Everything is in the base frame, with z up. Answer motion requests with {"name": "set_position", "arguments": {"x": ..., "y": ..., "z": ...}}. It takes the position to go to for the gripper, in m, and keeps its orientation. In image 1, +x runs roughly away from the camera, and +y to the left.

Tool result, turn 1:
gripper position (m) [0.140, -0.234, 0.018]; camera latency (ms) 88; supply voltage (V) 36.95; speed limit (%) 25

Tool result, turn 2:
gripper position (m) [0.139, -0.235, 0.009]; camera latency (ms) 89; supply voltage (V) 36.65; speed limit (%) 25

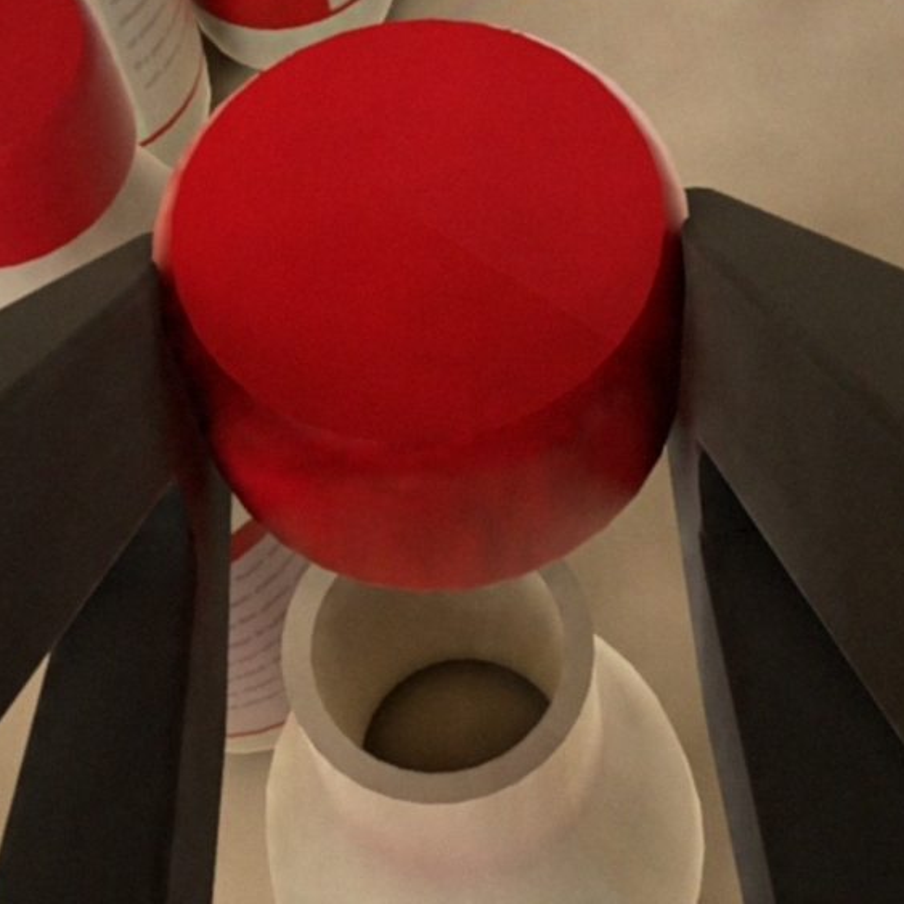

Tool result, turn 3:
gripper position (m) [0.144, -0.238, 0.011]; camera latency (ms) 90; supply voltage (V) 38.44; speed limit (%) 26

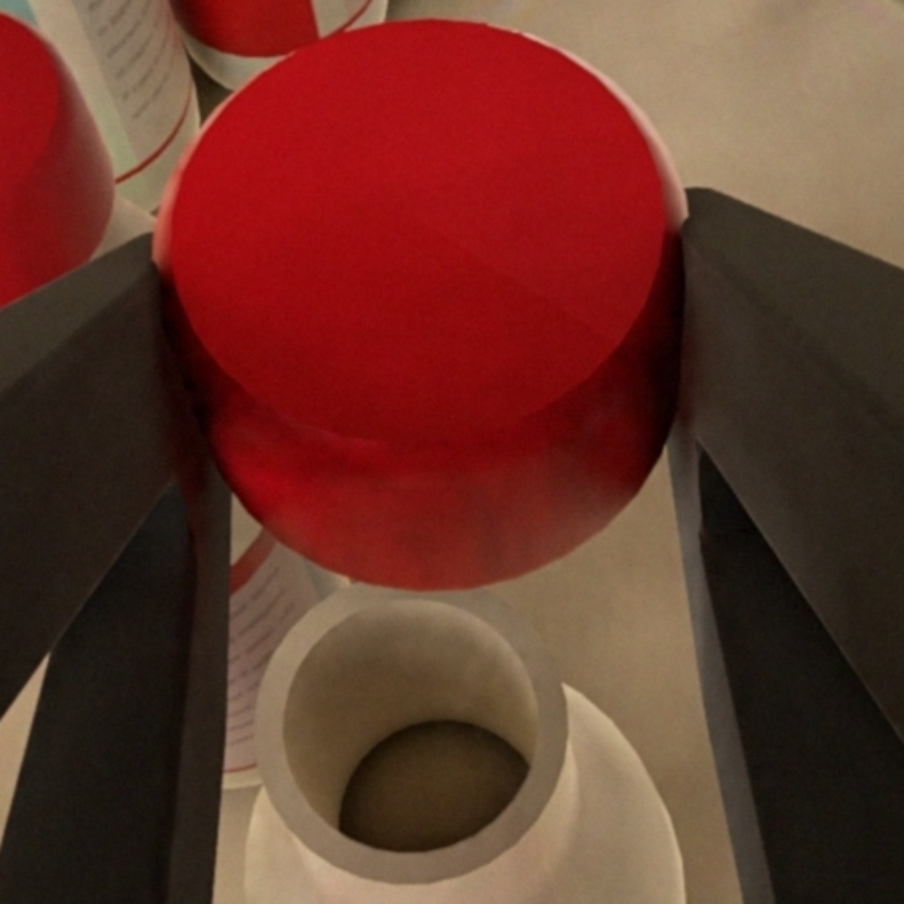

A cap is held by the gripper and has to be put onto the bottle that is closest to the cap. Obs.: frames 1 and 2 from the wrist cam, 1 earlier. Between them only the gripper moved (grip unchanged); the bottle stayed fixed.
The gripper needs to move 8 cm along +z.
{"name": "set_position", "arguments": {"x": 0.144, "y": -0.238, "z": 0.091}}
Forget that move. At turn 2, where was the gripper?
[0.139, -0.235, 0.009]
